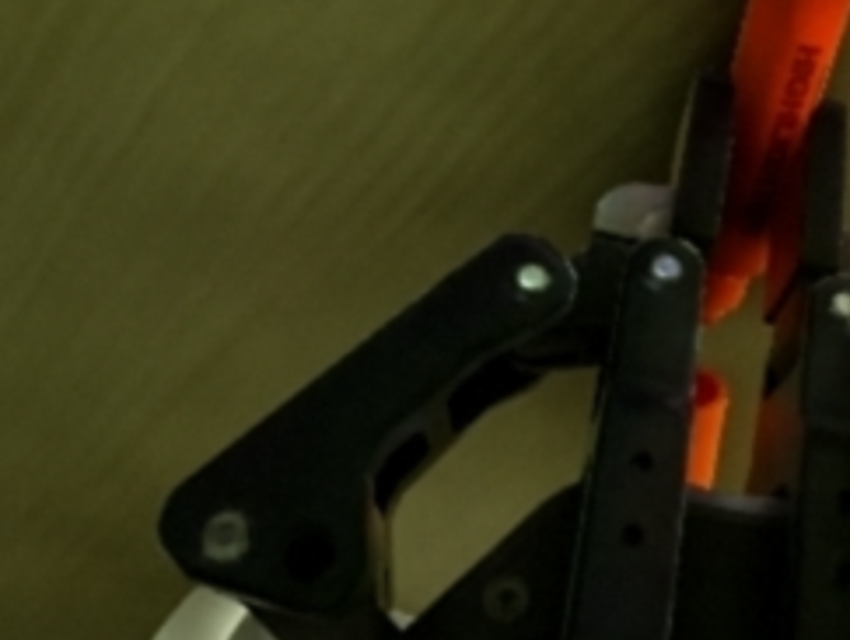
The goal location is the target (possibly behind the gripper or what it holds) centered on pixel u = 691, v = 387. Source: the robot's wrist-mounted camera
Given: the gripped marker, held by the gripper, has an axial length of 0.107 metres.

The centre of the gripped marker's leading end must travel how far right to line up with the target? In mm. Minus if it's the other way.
-0.3
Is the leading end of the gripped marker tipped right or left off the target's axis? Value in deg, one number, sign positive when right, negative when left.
-7
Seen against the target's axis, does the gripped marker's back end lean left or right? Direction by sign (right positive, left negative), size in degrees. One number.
7
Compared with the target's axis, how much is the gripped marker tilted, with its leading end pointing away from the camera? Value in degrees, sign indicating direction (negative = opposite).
1
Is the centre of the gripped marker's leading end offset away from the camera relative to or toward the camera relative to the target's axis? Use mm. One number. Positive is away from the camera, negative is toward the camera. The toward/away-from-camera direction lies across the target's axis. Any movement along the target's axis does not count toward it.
1.5
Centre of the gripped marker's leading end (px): [702, 329]
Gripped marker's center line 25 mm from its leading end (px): [732, 226]
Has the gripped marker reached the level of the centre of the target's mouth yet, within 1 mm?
No
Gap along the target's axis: 14.5 mm
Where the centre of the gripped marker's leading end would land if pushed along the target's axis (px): [693, 383]
